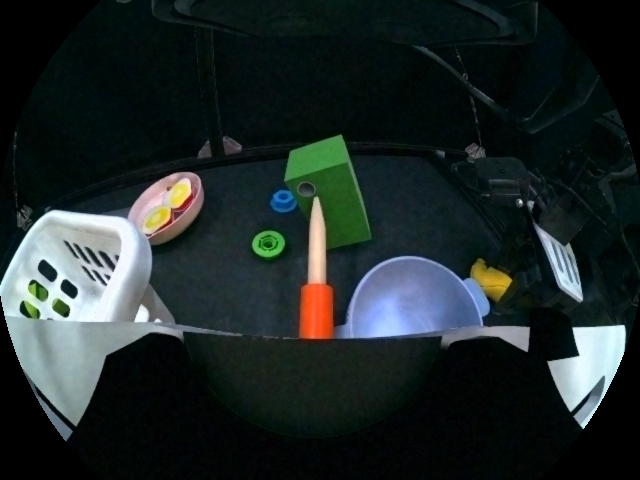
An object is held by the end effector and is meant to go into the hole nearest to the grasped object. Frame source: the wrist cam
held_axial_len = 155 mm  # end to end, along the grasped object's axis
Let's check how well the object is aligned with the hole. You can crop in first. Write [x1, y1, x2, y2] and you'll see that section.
[270, 170, 370, 270]
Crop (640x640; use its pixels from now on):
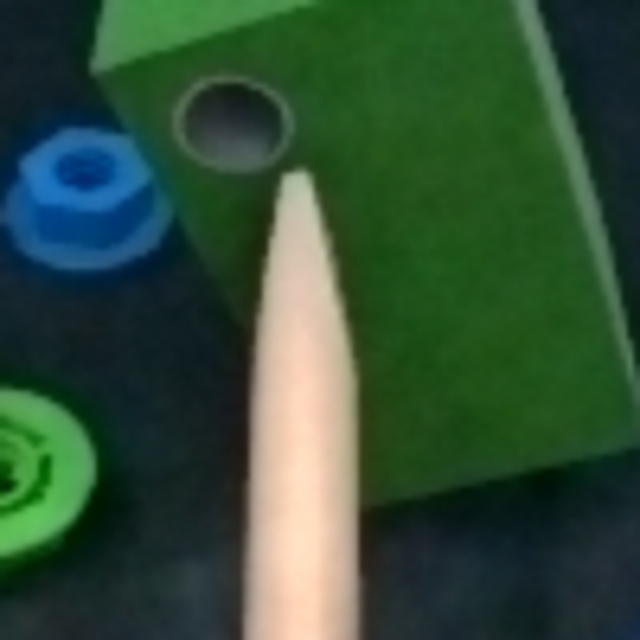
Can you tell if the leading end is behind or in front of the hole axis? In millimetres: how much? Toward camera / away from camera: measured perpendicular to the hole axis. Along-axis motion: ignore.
behind, 7.3 mm
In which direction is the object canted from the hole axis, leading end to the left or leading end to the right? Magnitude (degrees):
right, 1 deg
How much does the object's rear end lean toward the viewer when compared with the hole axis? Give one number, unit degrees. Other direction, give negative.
-5
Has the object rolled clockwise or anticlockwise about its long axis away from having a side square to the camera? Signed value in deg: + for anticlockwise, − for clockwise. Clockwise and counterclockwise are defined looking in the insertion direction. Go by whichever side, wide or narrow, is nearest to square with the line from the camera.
14
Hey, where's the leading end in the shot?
[307, 203]
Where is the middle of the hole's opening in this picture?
[233, 125]
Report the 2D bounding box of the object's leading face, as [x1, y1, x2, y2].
[282, 166, 331, 238]
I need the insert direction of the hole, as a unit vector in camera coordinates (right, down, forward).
[-0.01, -0.78, 0.63]
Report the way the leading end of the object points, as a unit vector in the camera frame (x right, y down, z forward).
[0.01, -0.83, 0.55]
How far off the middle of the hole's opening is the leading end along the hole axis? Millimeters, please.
6.8 mm
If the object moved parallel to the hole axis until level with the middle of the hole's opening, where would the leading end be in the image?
[307, 170]
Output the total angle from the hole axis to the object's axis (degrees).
5 deg
